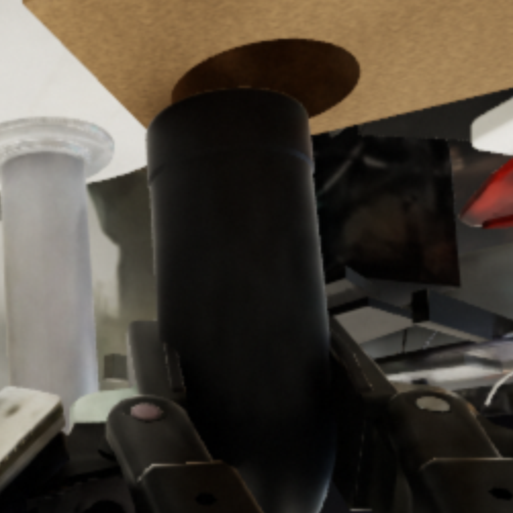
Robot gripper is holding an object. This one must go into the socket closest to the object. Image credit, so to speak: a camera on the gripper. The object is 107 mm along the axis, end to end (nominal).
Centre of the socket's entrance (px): [263, 90]
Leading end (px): [225, 122]
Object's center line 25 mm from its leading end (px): [234, 243]
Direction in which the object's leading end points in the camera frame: [-0.03, -0.98, 0.19]
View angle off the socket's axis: 64 deg
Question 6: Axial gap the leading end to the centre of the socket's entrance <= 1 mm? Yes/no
Yes
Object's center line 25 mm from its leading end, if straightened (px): [236, 243]
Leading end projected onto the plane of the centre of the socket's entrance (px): [224, 119]
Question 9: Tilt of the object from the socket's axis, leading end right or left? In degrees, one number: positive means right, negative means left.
1
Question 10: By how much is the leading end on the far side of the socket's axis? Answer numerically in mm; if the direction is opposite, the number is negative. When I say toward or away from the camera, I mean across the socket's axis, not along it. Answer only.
10
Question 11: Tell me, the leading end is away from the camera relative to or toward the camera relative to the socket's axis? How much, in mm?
10 mm away
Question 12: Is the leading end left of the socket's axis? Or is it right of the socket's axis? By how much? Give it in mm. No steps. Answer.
8 mm left
